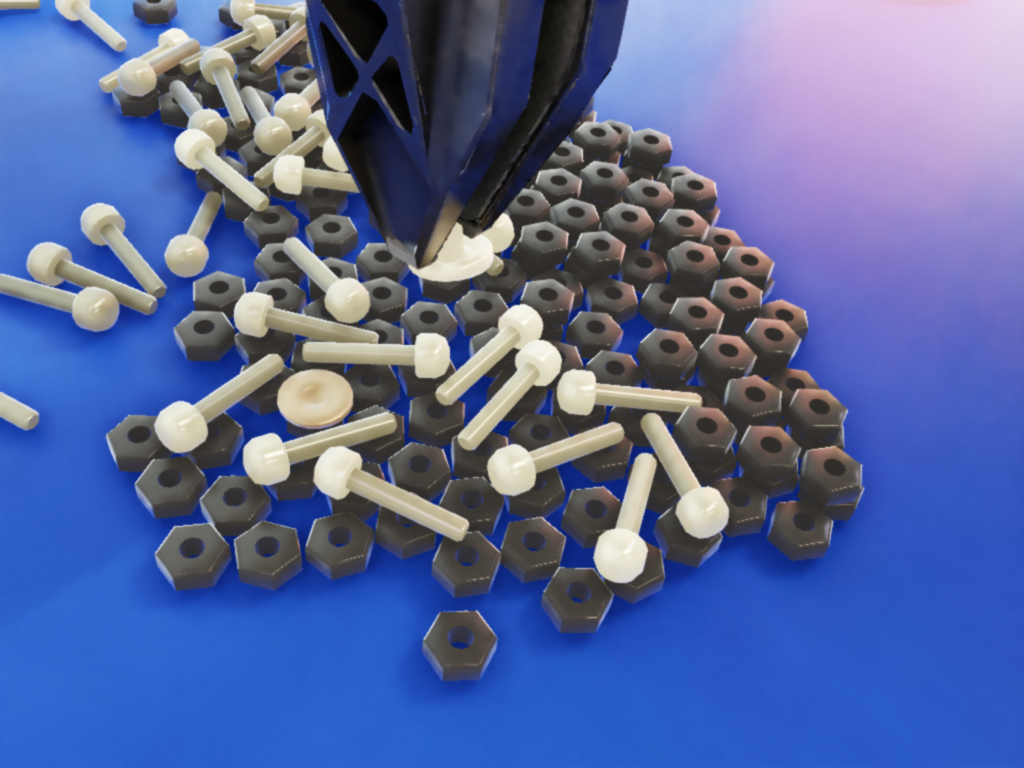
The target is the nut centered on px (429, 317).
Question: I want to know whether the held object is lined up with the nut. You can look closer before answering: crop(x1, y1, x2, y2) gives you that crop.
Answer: crop(330, 190, 550, 410)
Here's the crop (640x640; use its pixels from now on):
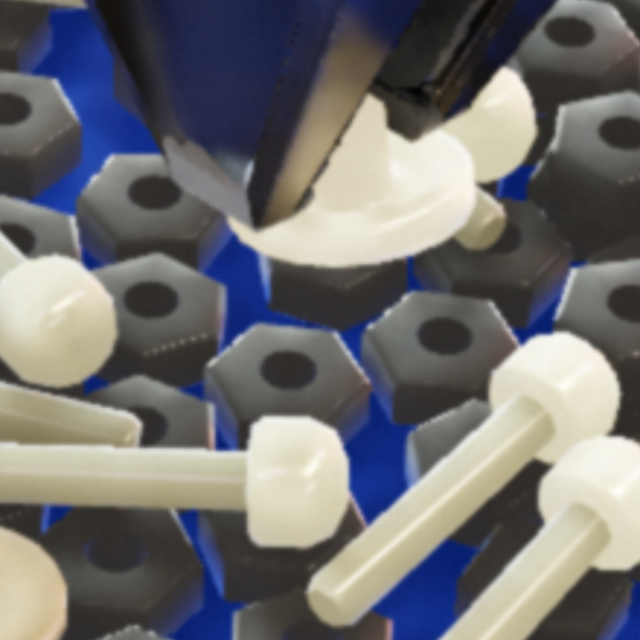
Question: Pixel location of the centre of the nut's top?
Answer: (288, 370)
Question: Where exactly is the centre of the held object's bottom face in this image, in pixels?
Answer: (351, 205)
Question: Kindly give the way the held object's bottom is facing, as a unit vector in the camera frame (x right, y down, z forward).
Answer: [0.04, 0.82, 0.57]
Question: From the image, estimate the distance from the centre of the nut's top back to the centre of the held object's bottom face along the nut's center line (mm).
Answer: 15.1
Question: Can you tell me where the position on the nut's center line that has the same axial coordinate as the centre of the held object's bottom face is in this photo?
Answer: (301, 137)
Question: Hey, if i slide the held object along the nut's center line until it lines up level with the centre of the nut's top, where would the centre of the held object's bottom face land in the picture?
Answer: (334, 437)
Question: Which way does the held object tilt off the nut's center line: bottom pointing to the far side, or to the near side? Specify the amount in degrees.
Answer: 11 degrees to the near side
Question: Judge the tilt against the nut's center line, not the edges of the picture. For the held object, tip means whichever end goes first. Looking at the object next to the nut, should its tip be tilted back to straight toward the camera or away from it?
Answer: Its tip should be tilted back away from the camera.
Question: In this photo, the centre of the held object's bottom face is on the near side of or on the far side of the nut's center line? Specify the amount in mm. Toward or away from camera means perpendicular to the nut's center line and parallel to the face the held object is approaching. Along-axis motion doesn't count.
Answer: 4.7 mm to the near side
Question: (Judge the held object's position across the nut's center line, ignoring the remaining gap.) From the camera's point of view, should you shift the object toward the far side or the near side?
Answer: The far side
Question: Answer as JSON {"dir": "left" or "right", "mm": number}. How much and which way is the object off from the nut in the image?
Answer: {"dir": "right", "mm": 2.6}
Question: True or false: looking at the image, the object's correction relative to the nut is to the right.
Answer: False
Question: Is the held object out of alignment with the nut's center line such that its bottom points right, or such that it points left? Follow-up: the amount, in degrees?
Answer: 8 degrees right
